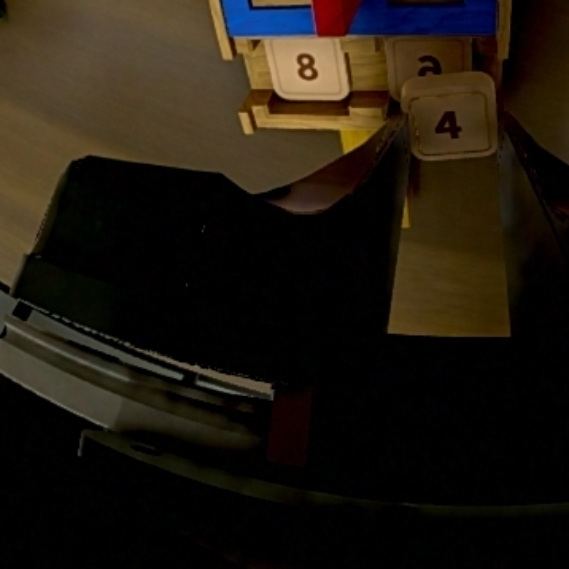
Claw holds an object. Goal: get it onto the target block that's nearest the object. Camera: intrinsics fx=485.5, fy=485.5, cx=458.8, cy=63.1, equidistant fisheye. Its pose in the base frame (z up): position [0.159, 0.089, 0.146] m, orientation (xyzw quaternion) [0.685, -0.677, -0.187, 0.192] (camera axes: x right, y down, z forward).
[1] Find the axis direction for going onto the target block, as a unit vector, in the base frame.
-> [0.00, 0.00, -1.00]
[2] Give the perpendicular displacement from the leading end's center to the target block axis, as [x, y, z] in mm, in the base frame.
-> [7.1, 7.6, 0.0]
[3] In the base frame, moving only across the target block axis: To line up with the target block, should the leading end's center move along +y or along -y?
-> +y
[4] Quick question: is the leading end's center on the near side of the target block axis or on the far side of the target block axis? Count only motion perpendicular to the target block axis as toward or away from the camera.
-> far side
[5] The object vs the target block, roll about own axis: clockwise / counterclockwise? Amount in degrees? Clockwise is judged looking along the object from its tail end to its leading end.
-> counterclockwise, 7°
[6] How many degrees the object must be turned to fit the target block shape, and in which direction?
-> 7° clockwise
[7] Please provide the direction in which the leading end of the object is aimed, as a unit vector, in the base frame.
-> [0.00, -0.01, -1.00]
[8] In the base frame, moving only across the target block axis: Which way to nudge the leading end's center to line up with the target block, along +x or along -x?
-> +x
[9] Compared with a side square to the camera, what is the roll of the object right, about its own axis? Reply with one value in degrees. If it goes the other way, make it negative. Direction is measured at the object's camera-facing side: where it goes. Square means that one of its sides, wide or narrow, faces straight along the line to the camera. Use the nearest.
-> -9
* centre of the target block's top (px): x=429, y=69
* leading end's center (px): x=451, y=110
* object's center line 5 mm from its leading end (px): x=451, y=120
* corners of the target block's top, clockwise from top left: x=382, y=31, x=472, y=31, x=471, y=104, x=389, y=104
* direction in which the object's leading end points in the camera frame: [0.01, -0.52, 0.86]
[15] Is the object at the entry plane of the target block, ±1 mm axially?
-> no
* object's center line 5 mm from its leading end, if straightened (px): x=451, y=120
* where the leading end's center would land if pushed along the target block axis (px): x=452, y=88
